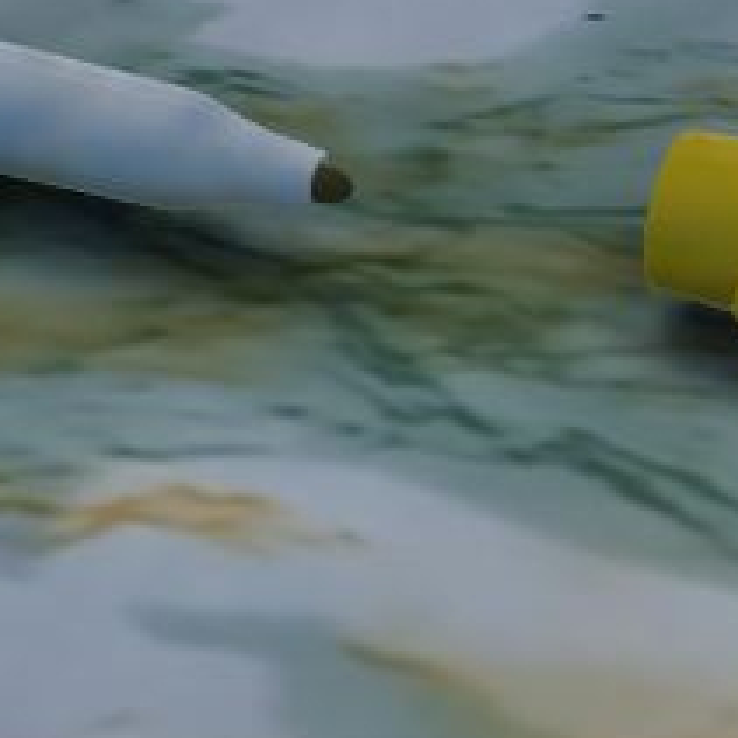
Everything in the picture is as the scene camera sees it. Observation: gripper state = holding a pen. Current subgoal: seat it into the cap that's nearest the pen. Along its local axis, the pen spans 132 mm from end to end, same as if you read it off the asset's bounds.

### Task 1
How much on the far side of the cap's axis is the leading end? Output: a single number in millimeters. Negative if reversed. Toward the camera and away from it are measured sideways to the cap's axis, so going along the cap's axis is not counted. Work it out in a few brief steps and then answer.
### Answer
Leading end at [352, 190], cap at [669, 209]
Gap along the axis ≈ 19.7 mm
Pushed straight in, it lands at [638, 256]
Its miss has a component of 19.4 px to the near side
Scale that way ≈ 4.04 px/mm
Offset = 19.4 / 4.04 = 4.8 mm
Answer: -4.8

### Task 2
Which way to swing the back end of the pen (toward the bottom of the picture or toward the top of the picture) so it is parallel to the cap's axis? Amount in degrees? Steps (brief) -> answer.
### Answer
Leading end at [352, 190]
20 mm back along its center line: [76, 125]
If it were straight, that would be at [75, 127]
The difference has a component of 2.4 px toward the top of the picture
At about 15.12 px/mm, that's 2.4 / 15.12 = 0.2 mm
Its back end leans asin(0.2 / 20) = 1° that way, so its leading end points toward the bottom of the picture
Answer: 1° down
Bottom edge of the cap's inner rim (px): [653, 279]
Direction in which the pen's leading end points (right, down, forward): [0.96, 0.20, -0.21]
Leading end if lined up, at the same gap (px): [390, 146]
